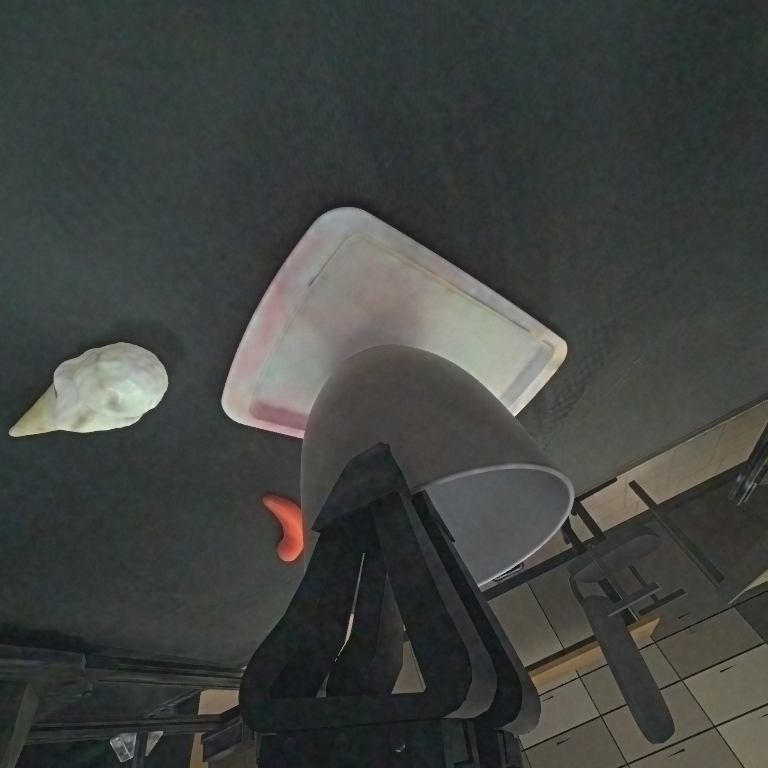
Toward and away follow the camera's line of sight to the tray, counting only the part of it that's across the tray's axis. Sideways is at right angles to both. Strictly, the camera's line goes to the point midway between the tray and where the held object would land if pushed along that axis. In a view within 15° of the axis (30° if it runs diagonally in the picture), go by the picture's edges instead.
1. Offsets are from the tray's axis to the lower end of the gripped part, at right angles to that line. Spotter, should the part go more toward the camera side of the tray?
No
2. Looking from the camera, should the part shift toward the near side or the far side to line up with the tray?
Far side
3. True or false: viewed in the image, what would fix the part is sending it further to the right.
True
